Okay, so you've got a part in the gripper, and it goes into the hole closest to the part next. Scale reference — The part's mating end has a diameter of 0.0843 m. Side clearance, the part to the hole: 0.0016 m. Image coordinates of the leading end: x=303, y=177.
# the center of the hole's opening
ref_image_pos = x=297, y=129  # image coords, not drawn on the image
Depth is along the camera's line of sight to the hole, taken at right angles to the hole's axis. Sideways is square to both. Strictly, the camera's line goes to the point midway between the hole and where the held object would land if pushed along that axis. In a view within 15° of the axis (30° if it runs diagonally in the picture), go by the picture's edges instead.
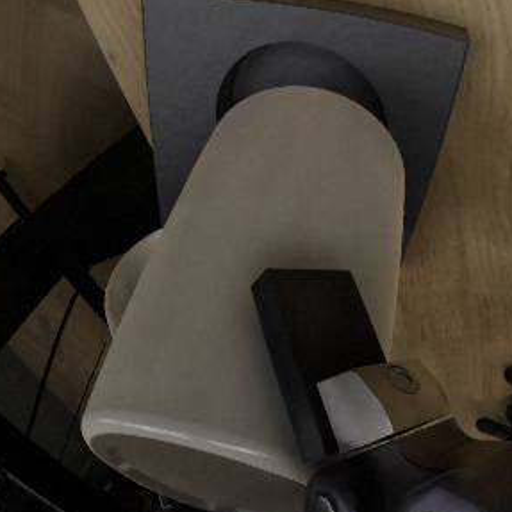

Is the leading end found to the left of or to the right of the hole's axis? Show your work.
Leading end at x=303, y=177, hole at x=297, y=129
Gap along the axis ≈ 32.3 mm
Pushed straight in, it lands at x=323, y=145
Its miss has a component of 30.7 px right
Scale that way ≈ 2.08 px/mm
Offset = 30.7 / 2.08 = 14.8 mm
Answer: right

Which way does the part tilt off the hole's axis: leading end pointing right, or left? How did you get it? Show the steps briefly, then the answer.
Leading end at x=303, y=177
50 mm back along its center line: x=280, y=260
If it were straight, that would be at x=258, y=251
The difference has a component of 22.4 px right
At about 2.98 px/mm, that's 22.4 / 2.98 = 7.5 mm
Its rear end leans asin(7.5 / 50) = 9° that way, so its leading end points left
Answer: left

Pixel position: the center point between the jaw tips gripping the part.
x=211, y=320

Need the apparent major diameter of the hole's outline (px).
180

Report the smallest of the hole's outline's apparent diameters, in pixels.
154

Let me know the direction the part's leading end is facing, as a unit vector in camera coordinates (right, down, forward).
[0.22, -0.68, 0.70]

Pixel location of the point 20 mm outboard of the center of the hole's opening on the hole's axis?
x=283, y=146
